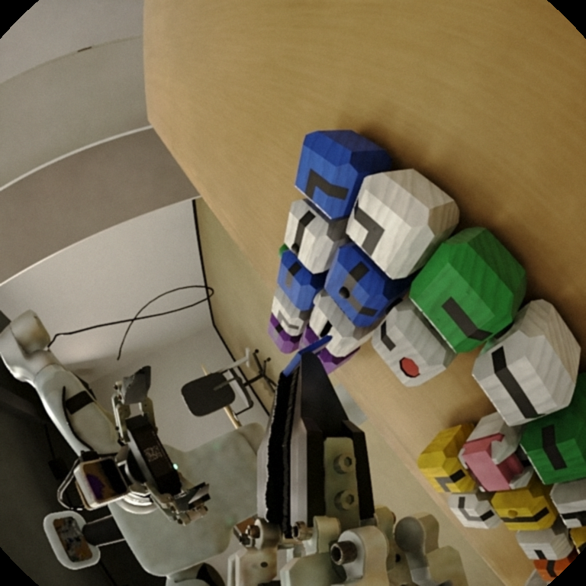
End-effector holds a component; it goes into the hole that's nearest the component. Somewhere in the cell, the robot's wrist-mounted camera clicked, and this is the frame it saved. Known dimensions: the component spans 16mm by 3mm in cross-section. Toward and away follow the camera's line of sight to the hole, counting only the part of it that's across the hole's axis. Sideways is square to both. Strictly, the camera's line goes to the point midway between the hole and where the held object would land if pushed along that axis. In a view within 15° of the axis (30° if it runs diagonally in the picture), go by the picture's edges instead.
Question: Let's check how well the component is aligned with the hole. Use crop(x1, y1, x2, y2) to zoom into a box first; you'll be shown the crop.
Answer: crop(240, 260, 370, 390)
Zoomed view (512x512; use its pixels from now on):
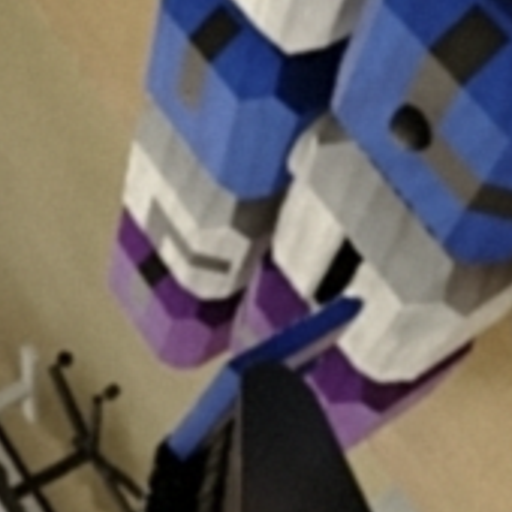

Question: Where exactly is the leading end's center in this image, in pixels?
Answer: [334, 335]

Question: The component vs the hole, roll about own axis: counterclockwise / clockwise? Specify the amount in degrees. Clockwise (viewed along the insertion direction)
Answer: Counterclockwise, 2 deg

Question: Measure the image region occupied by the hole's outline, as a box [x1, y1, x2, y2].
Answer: [308, 235, 360, 317]

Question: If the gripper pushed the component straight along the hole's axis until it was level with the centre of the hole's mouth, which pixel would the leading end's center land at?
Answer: [376, 308]

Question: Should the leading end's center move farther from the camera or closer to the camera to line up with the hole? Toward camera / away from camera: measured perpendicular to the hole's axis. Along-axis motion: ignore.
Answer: Farther

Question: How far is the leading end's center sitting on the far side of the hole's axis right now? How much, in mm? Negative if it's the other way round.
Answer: -5.3

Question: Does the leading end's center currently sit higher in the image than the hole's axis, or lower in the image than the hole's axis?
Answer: Lower

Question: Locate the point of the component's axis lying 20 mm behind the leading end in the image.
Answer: [217, 405]

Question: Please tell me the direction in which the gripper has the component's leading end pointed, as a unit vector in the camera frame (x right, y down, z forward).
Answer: [0.68, -0.23, 0.70]

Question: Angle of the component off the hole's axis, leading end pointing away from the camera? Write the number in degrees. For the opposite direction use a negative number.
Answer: 19

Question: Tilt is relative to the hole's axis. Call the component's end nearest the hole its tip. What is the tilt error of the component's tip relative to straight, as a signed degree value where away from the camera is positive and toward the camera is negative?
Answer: +19°

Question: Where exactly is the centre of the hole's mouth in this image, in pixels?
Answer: [333, 279]

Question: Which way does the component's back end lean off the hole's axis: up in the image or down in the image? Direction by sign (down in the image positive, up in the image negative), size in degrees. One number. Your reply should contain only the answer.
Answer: 0

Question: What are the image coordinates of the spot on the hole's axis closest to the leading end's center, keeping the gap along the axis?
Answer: [292, 304]
